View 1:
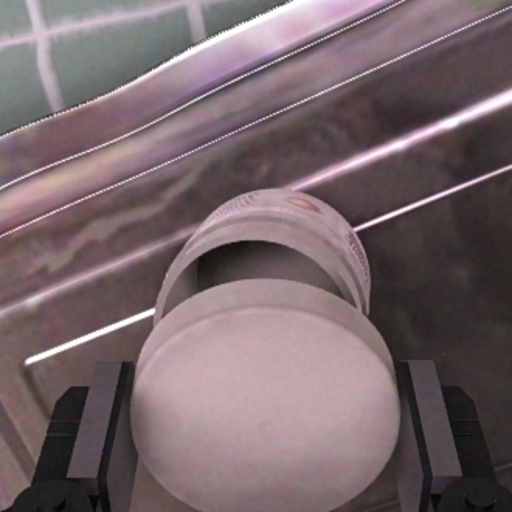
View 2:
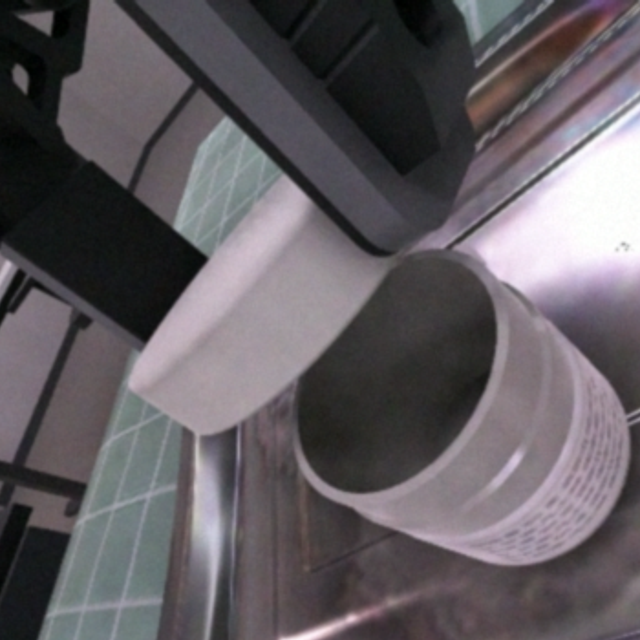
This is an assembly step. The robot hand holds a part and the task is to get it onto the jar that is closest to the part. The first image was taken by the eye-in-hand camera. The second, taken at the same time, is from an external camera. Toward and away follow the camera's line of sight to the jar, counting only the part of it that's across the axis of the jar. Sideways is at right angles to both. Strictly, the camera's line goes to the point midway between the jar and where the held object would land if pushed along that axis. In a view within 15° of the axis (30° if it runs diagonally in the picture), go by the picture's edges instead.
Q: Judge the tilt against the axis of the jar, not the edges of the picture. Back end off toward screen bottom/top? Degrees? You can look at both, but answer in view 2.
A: Toward screen top, 7.2°

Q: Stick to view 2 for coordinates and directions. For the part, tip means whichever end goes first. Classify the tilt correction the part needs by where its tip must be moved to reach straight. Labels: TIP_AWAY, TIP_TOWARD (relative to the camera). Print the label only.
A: TIP_AWAY

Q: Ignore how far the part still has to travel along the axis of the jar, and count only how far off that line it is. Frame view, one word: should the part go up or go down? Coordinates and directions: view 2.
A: down

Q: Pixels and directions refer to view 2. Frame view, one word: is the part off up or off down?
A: up

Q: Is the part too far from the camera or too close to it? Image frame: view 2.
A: Too far from the camera, by 6.9 mm.

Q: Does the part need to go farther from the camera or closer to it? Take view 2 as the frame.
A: Closer to the camera, by 6.9 mm.
